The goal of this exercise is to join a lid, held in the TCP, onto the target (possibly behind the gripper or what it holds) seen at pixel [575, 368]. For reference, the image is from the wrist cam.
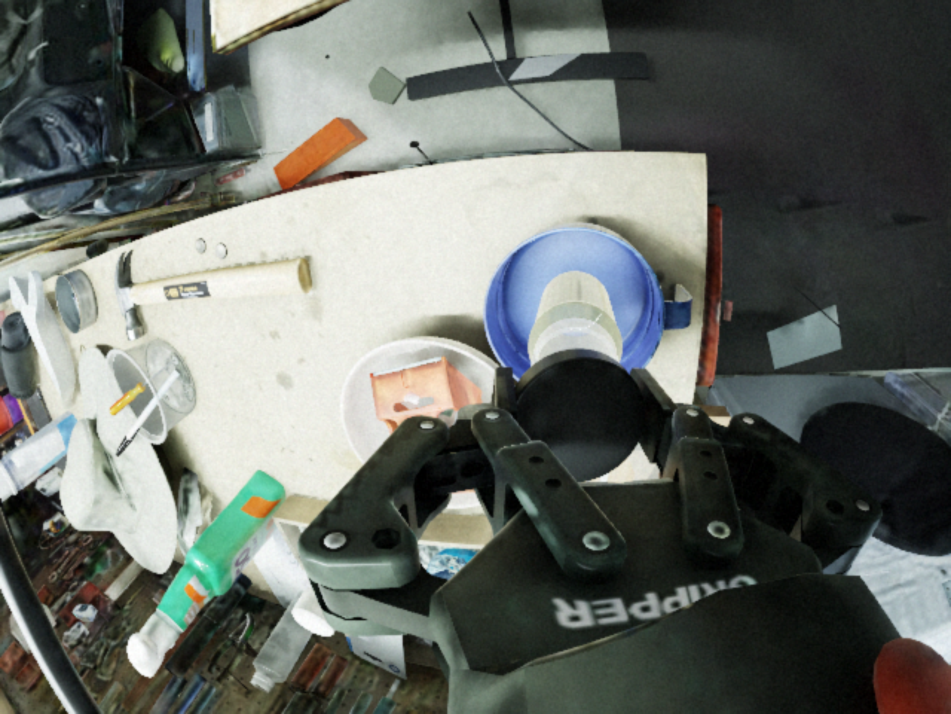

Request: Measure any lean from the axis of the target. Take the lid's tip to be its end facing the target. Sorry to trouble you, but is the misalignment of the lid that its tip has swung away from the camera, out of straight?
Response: Yes
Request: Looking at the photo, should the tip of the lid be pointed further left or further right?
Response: It should be pointed further right.
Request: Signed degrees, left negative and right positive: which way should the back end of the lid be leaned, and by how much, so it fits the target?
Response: -10.8°
